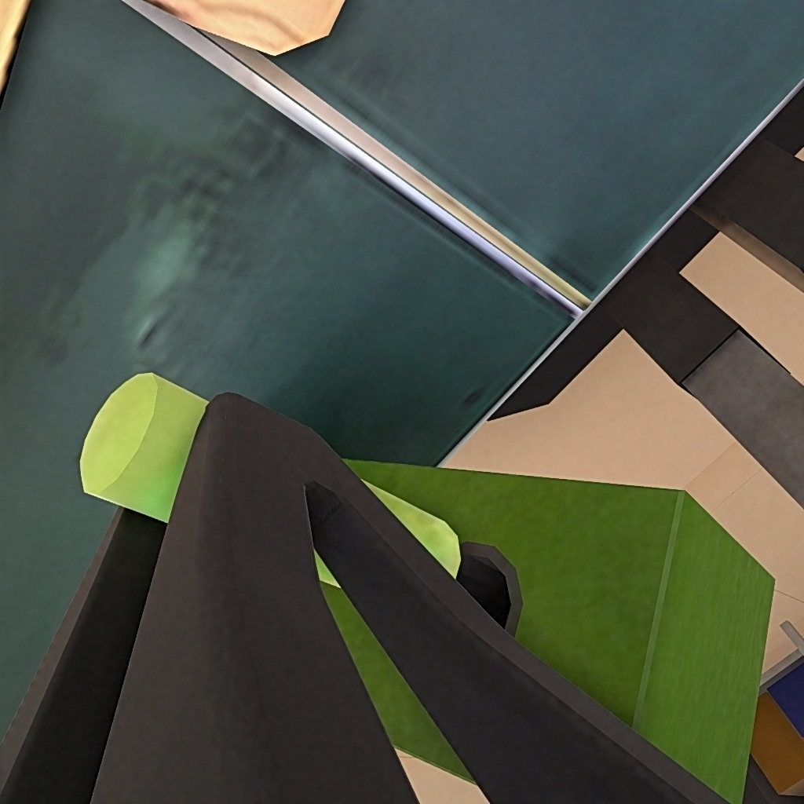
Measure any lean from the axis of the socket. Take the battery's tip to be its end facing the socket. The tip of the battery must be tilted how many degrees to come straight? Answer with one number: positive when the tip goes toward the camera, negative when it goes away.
-5°
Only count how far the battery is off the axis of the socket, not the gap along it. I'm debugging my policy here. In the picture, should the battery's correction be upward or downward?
Downward
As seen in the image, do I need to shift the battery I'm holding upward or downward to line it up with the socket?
downward
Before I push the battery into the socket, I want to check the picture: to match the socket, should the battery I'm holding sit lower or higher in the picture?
lower
